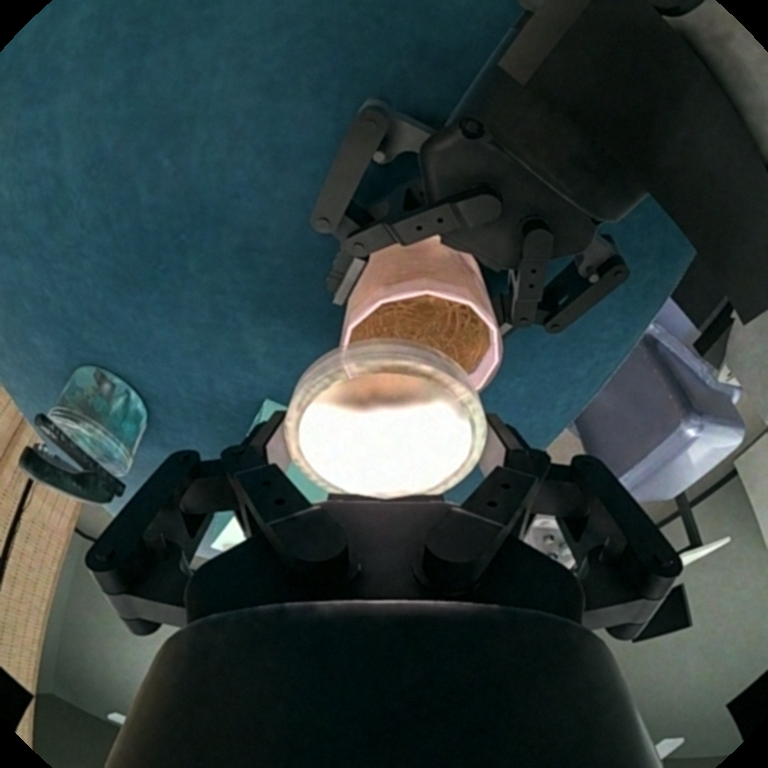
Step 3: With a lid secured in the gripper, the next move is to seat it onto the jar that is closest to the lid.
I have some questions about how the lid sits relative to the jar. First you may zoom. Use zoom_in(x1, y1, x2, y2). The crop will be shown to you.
zoom_in(220, 140, 560, 480)
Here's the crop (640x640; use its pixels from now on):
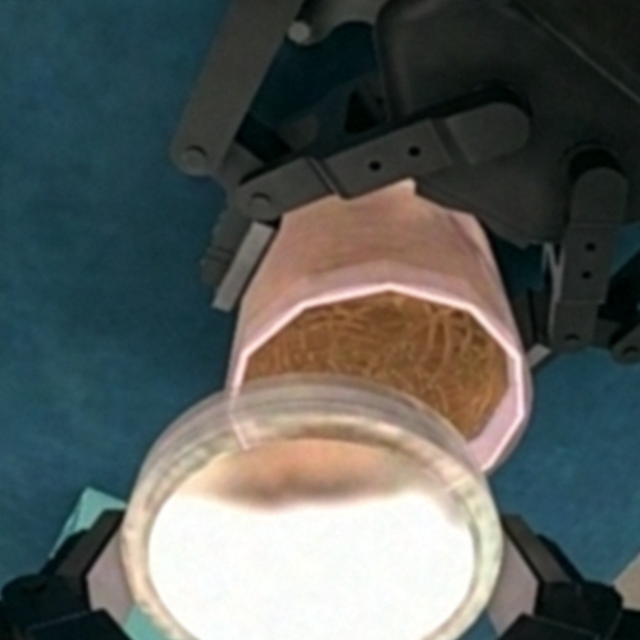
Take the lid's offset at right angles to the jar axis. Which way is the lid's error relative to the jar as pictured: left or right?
Left
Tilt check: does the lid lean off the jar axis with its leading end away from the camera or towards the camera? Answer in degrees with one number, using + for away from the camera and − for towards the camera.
11
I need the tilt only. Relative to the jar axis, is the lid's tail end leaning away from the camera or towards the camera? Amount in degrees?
towards, 11°
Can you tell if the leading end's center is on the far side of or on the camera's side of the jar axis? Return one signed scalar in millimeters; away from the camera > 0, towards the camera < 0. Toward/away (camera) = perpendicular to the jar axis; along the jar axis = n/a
9.2
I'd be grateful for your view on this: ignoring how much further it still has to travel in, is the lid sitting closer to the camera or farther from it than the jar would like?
farther
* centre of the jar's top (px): (374, 414)
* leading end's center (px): (311, 532)
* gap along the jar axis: 29.2 mm
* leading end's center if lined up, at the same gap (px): (382, 504)
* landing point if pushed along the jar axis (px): (311, 442)
